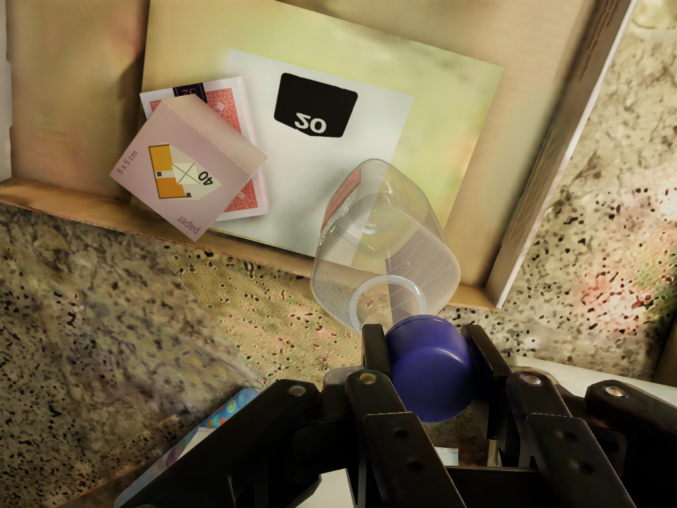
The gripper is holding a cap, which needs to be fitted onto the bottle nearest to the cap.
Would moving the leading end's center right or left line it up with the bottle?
left

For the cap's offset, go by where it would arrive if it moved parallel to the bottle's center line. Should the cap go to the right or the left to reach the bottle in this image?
The left

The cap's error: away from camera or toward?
Toward the camera.

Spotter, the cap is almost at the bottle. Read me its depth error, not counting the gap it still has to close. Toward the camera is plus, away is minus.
+1.3 mm

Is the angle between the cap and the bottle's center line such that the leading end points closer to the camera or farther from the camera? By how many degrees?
farther, 1 degree
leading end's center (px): (421, 350)
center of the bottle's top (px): (390, 334)
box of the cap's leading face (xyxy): [380, 312, 463, 384]
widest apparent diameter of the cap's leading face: 84 px
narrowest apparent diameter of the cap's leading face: 71 px
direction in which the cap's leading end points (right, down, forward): [0.02, -0.35, 0.94]
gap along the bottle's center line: 15.0 mm
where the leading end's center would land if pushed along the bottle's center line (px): (416, 327)
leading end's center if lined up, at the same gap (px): (392, 357)
